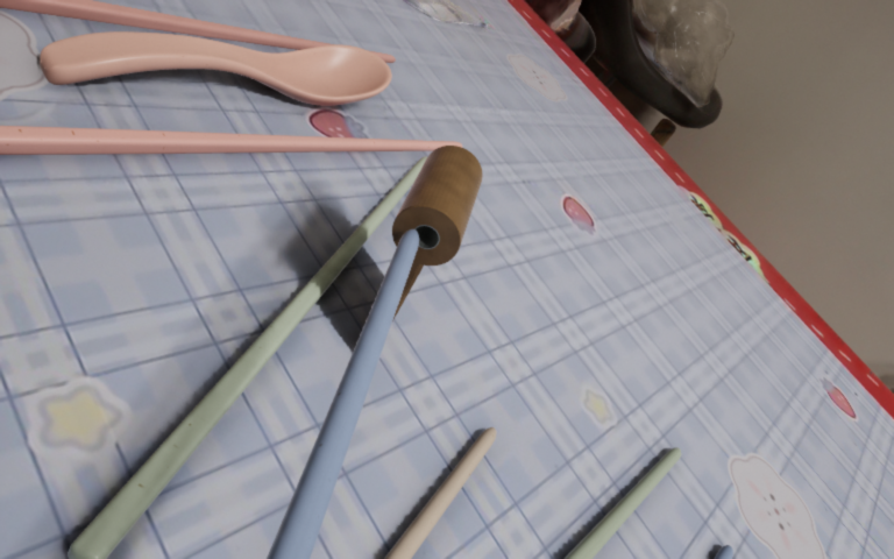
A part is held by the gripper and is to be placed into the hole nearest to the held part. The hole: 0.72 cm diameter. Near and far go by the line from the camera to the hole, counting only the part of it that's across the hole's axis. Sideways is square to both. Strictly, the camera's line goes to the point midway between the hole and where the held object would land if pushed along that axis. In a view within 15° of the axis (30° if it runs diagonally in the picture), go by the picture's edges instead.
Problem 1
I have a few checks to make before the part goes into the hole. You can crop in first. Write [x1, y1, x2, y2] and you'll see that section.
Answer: [340, 170, 460, 290]
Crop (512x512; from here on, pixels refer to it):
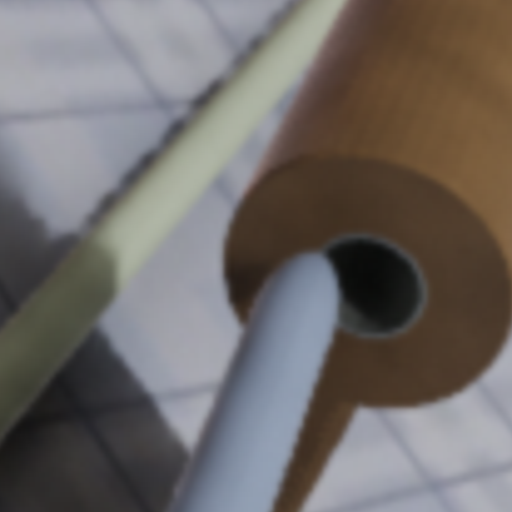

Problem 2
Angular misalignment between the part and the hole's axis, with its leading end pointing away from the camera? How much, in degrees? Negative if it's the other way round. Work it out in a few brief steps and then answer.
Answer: Leading end at [315, 260]
10 mm back along its center line: [281, 348]
If it were straight, that would be at [276, 346]
The difference has a component of 0.2 px farther from the camera
At about 12.97 px/mm, that's 0.2 / 12.97 = 0.0 mm
Its back end leans asin(0.0 / 10) = 0° that way
Final answer: 0

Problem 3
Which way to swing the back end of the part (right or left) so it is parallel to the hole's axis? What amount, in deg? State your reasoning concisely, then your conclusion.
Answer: Leading end at [315, 260]
10 mm back along its center line: [281, 348]
If it were straight, that would be at [276, 346]
The difference has a component of 6.2 px right
At about 16.35 px/mm, that's 6.2 / 16.35 = 0.4 mm
Its back end leans asin(0.4 / 10) = 2° that way, so its leading end points left
Final answer: 2 degrees left

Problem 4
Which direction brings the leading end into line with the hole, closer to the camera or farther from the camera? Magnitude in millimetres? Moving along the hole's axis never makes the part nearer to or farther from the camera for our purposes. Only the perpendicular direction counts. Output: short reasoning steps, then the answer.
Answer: Leading end at [315, 260], hole at [367, 287]
Gap along the axis ≈ 2.0 mm
Pushed straight in, it lands at [323, 244]
Its miss has a component of 20.8 px closer to the camera
Scale that way ≈ 12.56 px/mm
Offset = 20.8 / 12.56 = 1.7 mm
Final answer: 1.7 mm farther
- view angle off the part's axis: 35 degrees
